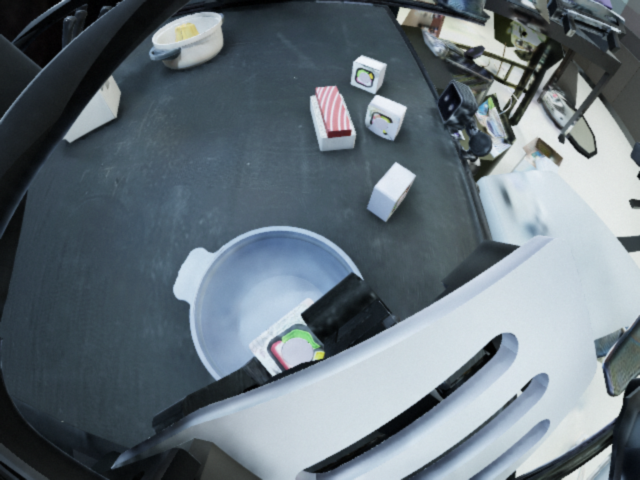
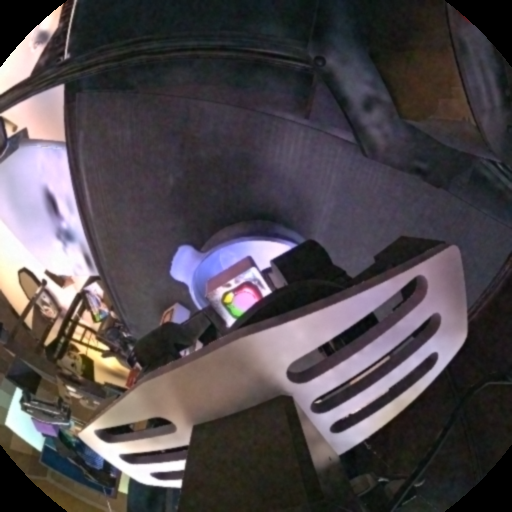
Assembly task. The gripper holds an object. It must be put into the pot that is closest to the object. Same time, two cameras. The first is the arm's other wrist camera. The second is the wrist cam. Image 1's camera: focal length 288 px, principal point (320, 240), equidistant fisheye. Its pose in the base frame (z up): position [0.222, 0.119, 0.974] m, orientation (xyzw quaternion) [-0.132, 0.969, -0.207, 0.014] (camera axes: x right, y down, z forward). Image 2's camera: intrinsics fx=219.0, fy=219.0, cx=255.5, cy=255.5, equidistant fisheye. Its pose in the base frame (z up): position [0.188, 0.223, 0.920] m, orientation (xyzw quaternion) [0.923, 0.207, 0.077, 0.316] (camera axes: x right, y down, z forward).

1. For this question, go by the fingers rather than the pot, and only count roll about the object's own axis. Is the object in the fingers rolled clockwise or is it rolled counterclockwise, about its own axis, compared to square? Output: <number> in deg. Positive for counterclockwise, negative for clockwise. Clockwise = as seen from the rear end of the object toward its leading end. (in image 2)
1

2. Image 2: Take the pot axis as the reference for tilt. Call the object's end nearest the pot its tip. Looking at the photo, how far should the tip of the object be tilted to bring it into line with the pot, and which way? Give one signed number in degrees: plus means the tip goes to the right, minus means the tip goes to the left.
8°

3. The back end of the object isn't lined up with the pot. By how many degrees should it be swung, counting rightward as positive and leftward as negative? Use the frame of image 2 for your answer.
-8°

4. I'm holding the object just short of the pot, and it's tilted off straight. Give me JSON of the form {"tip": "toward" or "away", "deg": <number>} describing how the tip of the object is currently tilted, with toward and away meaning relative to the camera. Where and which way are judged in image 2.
{"tip": "away", "deg": 18}

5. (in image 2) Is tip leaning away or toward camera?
away

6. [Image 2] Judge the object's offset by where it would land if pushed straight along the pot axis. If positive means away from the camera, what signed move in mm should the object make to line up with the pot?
+22 mm

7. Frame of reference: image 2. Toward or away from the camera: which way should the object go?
Away from the camera
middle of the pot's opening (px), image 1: (277, 311)
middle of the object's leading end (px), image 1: (303, 341)
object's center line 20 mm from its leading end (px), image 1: (298, 351)
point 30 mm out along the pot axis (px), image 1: (271, 302)
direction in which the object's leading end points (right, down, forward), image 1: [0.07, 0.08, 0.99]
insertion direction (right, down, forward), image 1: [-0.03, 0.40, 0.91]
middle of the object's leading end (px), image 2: (240, 286)
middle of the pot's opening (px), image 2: (257, 294)
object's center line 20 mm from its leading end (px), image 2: (243, 300)
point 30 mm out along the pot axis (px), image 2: (258, 323)
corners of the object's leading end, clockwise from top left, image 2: (205, 281), (249, 254), (273, 291), (232, 314)
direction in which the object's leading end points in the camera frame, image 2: [-0.16, -0.34, 0.93]
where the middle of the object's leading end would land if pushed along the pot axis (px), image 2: (241, 276)
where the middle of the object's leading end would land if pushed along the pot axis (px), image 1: (303, 342)

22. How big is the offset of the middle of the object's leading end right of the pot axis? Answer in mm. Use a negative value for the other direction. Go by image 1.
17

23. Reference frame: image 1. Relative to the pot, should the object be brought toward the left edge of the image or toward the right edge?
It should be brought toward the left edge.
